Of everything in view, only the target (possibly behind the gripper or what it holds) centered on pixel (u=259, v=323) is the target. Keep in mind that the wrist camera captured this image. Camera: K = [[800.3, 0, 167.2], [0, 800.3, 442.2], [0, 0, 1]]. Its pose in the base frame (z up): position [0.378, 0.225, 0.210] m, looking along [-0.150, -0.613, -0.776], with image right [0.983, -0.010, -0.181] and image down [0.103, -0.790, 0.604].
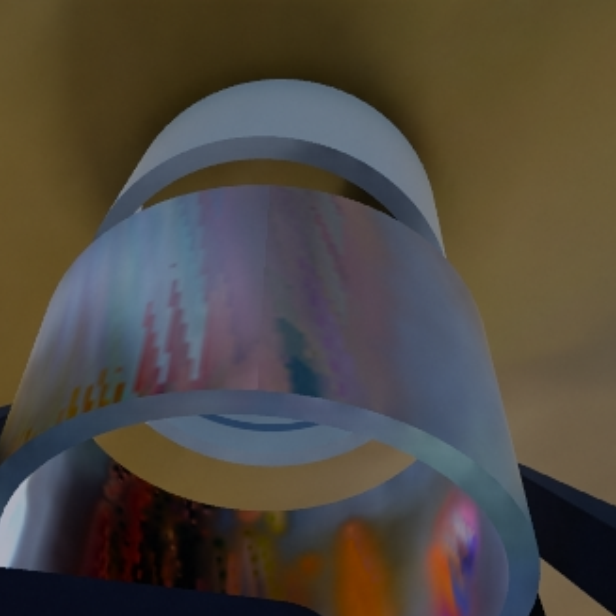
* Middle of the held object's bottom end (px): (255, 386)
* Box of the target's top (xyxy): [83, 137, 453, 466]
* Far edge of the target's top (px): (234, 463)
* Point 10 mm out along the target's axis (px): (255, 345)
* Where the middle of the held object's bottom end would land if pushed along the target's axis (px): (270, 300)
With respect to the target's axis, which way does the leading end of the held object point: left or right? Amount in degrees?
Left, 4°
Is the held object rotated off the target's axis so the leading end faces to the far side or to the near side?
Near side
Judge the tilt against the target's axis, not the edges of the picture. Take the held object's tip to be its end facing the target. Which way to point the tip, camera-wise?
Away from the camera.
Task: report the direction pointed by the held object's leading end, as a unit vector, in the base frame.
[-0.06, 0.15, -0.99]
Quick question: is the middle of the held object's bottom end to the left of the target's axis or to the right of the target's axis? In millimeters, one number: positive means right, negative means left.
1.5
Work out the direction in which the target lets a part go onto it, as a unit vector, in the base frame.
[0.00, 0.00, -1.00]
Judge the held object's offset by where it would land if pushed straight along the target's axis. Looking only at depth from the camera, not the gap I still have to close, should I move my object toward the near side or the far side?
Toward the far side.
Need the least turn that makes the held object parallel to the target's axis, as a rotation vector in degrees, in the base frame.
[-9, -3, 0]
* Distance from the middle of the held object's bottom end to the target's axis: 6.6 mm
